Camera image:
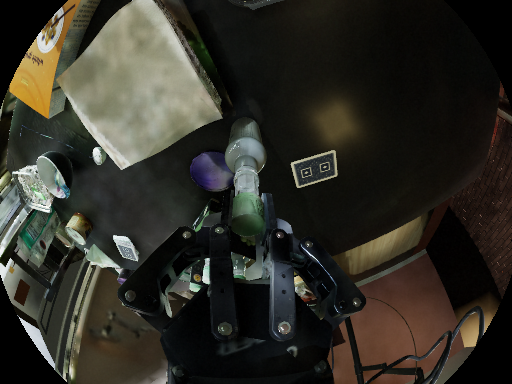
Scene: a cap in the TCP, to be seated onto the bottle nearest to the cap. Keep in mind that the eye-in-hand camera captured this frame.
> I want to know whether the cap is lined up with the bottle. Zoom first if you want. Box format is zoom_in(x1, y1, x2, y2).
zoom_in(180, 160, 280, 260)
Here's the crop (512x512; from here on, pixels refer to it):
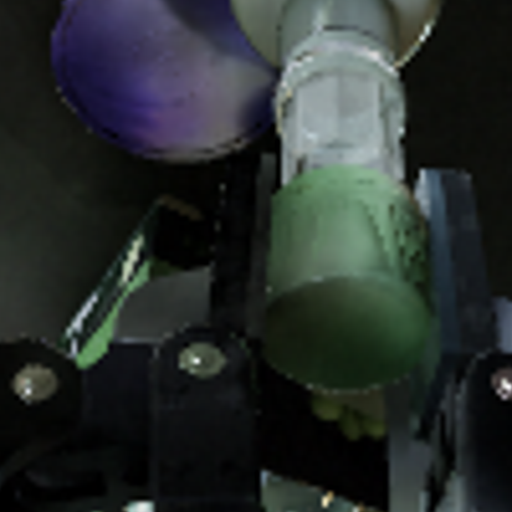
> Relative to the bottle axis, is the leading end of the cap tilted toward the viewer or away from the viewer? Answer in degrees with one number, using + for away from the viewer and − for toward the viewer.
1
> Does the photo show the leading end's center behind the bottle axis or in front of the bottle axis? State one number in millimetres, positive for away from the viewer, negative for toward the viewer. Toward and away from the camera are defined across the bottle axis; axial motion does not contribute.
-4
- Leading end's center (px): [343, 227]
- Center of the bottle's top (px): [342, 181]
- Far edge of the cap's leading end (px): [345, 283]
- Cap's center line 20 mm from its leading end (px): [345, 324]
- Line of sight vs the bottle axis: 41°
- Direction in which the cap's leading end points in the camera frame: [-0.05, -0.63, 0.78]
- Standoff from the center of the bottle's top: 15 mm
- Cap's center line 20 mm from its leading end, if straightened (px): [347, 326]
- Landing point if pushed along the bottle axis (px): [341, 164]
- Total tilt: 1°
